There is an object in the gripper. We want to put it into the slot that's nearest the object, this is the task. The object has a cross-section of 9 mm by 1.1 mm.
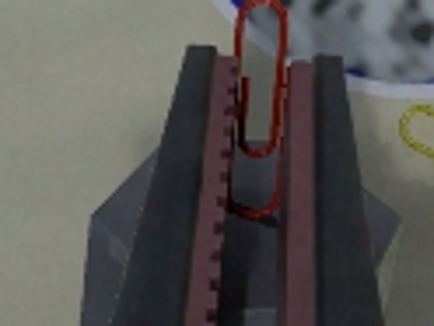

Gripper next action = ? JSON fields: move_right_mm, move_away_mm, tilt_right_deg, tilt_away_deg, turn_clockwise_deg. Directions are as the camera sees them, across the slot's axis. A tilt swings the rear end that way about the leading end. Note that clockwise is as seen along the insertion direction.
{"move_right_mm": 0.1, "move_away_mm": 6.0, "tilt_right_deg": 4, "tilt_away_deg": -9, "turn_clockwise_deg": 22}
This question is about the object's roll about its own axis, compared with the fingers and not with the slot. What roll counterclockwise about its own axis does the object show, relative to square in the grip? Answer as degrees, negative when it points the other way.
+2
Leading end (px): (250, 218)
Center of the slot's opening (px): (252, 214)
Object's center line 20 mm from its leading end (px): (261, 88)
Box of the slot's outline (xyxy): [218, 200, 285, 229]
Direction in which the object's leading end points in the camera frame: [-0.09, 0.98, 0.17]
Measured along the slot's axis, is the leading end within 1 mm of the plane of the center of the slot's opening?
No
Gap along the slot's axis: 4 mm
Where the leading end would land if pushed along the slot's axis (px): (247, 238)
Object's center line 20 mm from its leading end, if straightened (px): (268, 99)
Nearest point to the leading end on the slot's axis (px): (255, 195)
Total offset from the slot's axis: 6 mm
